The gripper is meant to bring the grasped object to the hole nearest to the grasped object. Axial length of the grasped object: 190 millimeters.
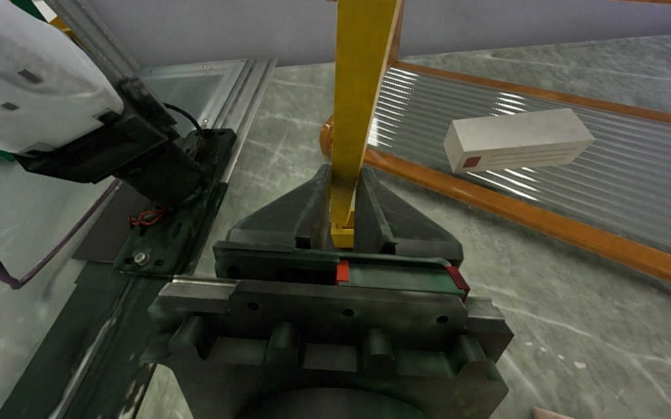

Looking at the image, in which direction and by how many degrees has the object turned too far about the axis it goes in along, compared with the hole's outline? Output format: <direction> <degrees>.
clockwise 15

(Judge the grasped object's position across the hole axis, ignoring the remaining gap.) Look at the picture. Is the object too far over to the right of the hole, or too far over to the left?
left

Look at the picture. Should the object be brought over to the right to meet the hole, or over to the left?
right

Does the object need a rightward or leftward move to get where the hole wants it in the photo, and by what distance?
Rightward, 5 mm

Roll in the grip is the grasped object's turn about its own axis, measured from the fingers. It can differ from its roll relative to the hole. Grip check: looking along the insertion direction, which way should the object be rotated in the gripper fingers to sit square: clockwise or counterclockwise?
Counterclockwise

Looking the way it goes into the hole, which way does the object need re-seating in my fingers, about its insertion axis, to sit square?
Counterclockwise

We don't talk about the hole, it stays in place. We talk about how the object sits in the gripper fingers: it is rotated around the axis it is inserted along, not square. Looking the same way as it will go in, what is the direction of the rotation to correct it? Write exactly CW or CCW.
CCW

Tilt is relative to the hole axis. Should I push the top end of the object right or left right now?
Left

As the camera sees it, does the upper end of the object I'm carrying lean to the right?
Yes

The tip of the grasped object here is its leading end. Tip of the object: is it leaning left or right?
Left.

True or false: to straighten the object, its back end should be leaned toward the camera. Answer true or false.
false

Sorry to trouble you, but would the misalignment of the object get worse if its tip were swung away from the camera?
Yes

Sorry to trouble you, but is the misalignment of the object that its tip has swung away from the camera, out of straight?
Yes
